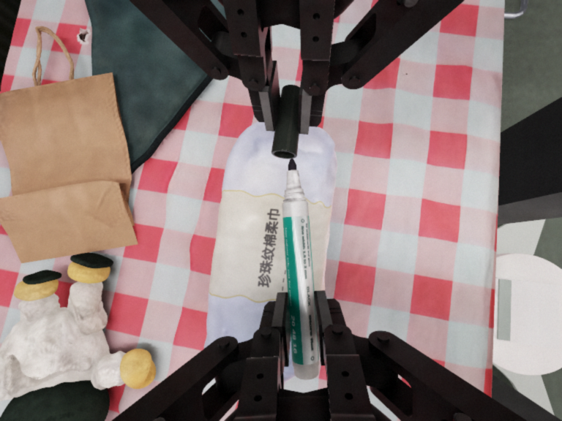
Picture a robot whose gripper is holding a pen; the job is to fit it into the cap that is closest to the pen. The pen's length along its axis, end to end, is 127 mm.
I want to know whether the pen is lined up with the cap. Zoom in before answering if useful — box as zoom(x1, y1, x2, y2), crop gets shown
zoom(240, 130, 340, 230)
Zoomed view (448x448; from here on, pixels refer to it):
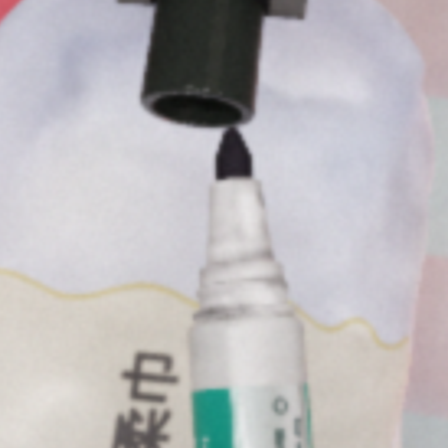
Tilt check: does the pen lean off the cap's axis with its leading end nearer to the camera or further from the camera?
nearer
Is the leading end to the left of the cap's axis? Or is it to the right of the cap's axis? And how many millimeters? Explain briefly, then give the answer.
Leading end at (231, 128), cap at (197, 110)
Gap along the axis ≈ 3.6 mm
Pushed straight in, it lands at (234, 103)
Its miss has a component of 36.2 px to the right
Scale that way ≈ 7.22 px/mm
Offset = 36.2 / 7.22 = 5.0 mm
Answer: right, 5.0 mm
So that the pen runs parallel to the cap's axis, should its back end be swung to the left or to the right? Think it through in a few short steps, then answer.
Leading end at (231, 128)
30 mm back along its center line: (246, 347)
If it were straight, that would be at (204, 345)
The difference has a component of 42.4 px to the right
At about 7.46 px/mm, that's 42.4 / 7.46 = 5.7 mm
Its back end leans asin(5.7 / 30) = 11° that way, so its leading end points to the left
Answer: left
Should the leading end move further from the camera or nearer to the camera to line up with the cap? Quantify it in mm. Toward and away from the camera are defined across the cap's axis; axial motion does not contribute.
further, 5.1 mm
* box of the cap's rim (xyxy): [152, 94, 242, 125]
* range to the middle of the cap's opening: 18.3 cm
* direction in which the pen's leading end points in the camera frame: [-0.07, -1.00, 0.06]
